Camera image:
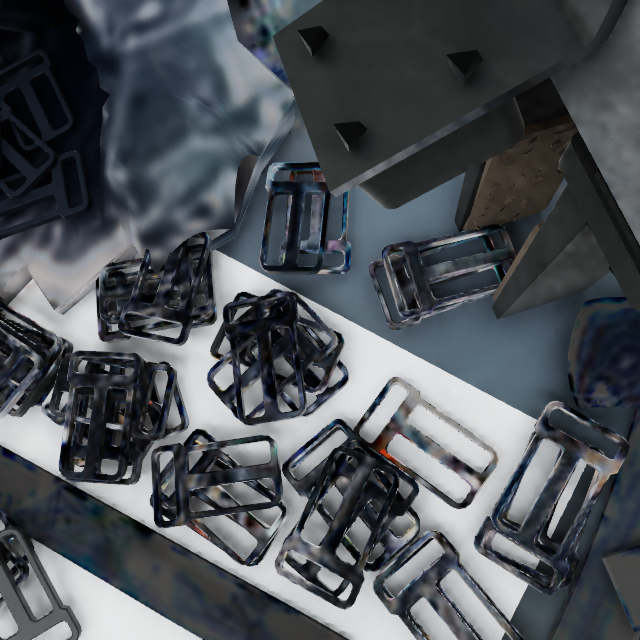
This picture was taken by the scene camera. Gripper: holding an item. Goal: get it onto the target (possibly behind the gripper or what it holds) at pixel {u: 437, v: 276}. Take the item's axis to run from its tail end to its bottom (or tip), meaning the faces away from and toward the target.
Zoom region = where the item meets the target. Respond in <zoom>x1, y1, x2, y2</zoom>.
<zoom>260, 70, 550, 360</zoom>
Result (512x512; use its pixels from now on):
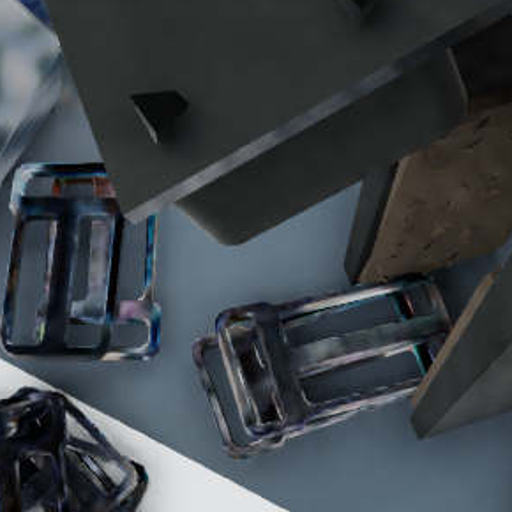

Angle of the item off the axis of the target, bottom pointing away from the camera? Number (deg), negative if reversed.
-2

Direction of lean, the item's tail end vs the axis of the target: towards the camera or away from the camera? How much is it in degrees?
Away, 2°

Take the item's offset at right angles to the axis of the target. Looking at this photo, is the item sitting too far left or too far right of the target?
It's sitting too far right.

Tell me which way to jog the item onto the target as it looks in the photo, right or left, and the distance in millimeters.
Left, 3.6 millimeters

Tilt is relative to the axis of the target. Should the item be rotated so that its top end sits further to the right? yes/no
no

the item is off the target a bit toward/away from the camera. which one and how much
away, 1.7 mm

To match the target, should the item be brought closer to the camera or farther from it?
Closer

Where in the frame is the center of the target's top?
(314, 364)

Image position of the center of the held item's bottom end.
(338, 352)

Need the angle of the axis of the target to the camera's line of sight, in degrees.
21°

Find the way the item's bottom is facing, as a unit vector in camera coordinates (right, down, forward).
[0.07, 0.30, 0.95]

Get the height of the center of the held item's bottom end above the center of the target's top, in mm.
2.0 mm

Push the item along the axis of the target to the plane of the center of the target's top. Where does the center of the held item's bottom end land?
(338, 356)

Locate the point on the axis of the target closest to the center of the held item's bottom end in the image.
(314, 359)
